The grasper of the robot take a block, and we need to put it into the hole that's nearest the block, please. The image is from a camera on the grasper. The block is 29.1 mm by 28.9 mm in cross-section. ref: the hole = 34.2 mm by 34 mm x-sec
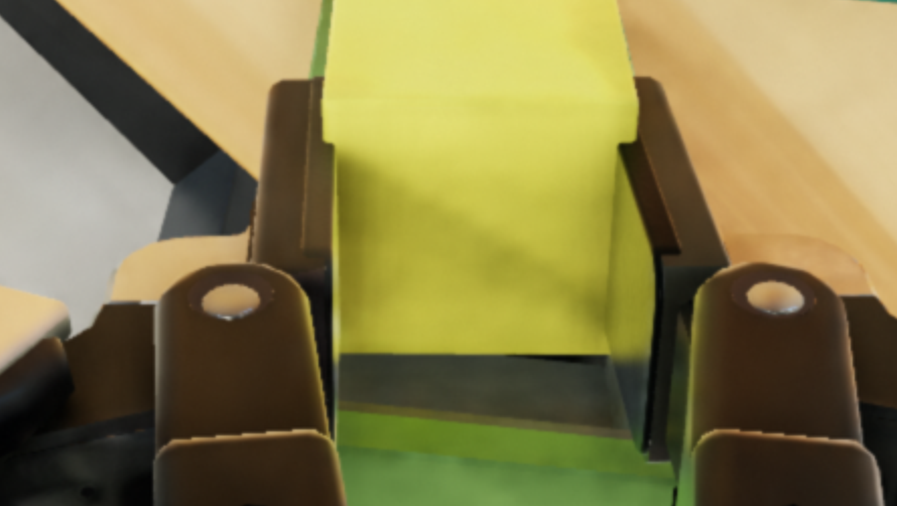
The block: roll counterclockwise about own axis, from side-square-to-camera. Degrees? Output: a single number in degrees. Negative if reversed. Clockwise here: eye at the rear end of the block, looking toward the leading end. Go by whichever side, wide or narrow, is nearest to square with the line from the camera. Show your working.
Across its leading end, its midline runs from [337, 275] to [604, 276]
Square to the camera, that would run from [337, 272] to [605, 279]
So it's rolled about 2° counterclockwise
Final answer: 2
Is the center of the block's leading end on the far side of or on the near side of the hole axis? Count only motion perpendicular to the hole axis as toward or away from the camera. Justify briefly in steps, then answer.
Leading end at [471, 275], hole at [491, 327]
Gap along the axis ≈ 8.1 mm
Pushed straight in, it lands at [461, 337]
Its miss has a component of 14.6 px to the near side
Scale that way ≈ 4.84 px/mm
Offset = 14.6 / 4.84 = 3.0 mm
Final answer: Near side
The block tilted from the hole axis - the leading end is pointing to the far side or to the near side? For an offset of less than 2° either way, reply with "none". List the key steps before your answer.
If it were straight, the block would be seen about 59° from end-on
It's seen about 55° from end-on
Its rear end leans 59 - 55 = 4° to the near side, so its leading end points to the far side
Final answer: Far side
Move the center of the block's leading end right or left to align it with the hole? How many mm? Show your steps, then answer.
Leading end at [471, 275], hole at [491, 327]
Gap along the axis ≈ 8.1 mm
Pushed straight in, it lands at [461, 337]
Its miss has a component of 28.1 px left
Scale that way ≈ 8.92 px/mm
Offset = 28.1 / 8.92 = 3.2 mm
Final answer: Right, 3.2 mm
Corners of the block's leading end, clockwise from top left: [343, 204], [594, 205], [617, 357], [330, 356]
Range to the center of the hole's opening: 18.3 cm
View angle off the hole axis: 57°
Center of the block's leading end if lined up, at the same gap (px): [502, 266]
